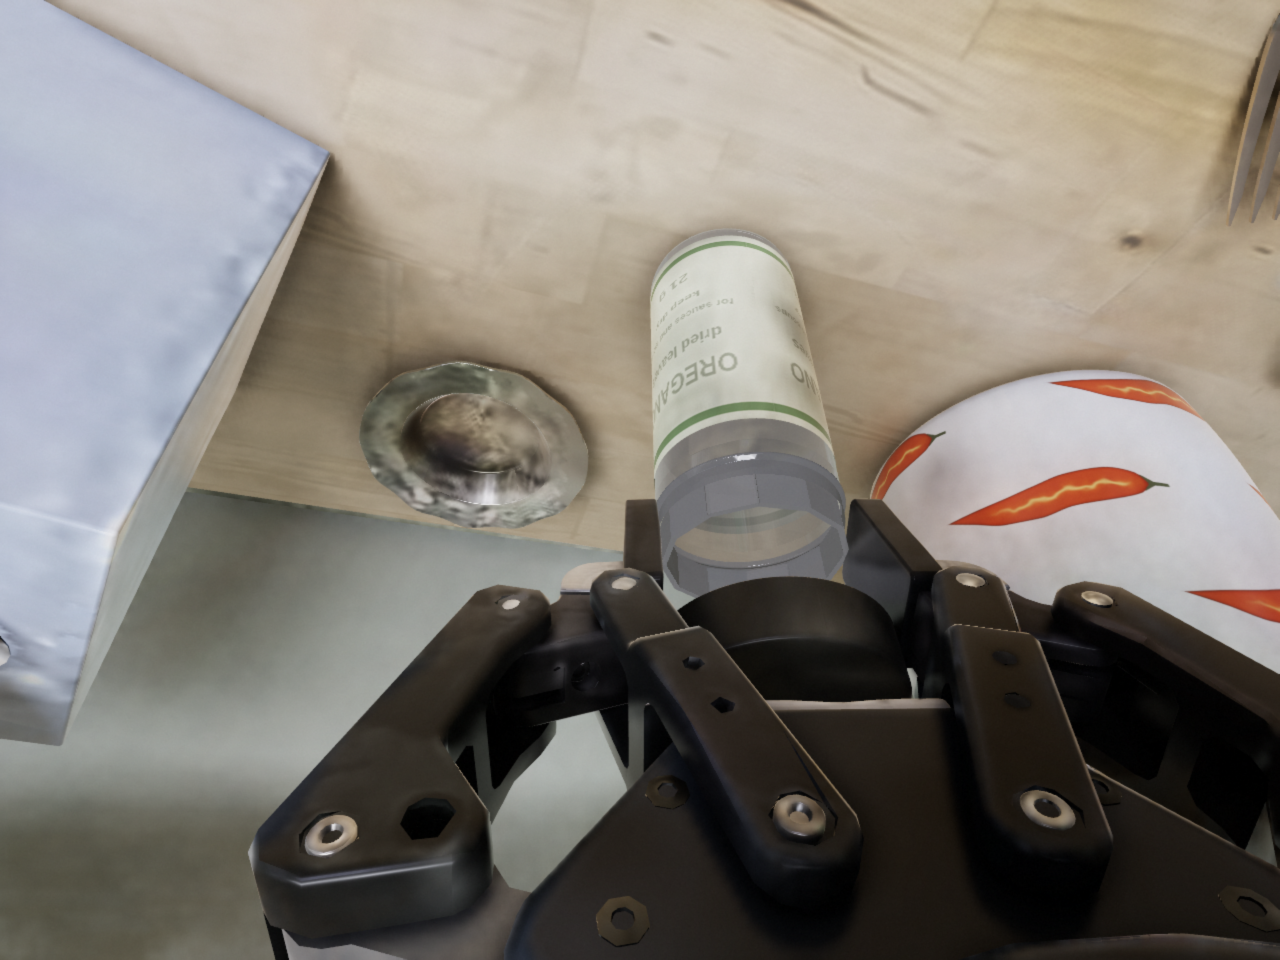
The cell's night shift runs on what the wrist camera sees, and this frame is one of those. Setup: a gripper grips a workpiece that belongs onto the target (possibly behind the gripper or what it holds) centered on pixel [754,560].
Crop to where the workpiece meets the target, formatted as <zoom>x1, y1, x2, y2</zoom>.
<zoom>610, 380, 990, 760</zoom>
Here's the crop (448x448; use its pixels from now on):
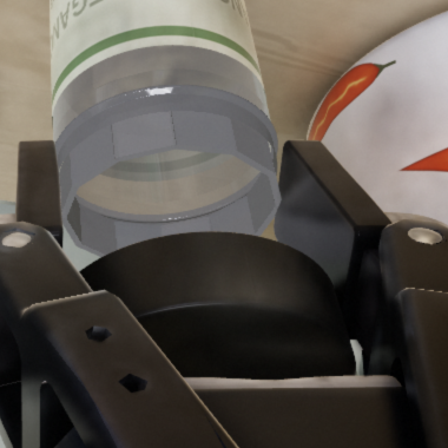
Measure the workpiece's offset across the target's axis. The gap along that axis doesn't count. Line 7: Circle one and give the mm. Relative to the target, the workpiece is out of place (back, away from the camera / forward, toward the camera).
Forward, toward the camera, 5.9 mm
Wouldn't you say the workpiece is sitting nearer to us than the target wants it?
Yes
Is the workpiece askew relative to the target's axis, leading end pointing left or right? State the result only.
Left
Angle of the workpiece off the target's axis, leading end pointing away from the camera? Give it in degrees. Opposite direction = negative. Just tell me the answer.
7.5
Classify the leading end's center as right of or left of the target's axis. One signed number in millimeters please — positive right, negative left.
0.7
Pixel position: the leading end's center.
(189, 322)
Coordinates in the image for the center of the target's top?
(170, 212)
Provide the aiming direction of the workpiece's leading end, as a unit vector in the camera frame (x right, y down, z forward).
[-0.02, -0.68, 0.73]
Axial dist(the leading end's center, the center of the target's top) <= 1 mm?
No
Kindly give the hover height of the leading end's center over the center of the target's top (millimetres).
26.7 mm
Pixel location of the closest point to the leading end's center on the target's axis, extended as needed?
(187, 336)
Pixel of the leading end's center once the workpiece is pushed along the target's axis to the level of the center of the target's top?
(171, 196)
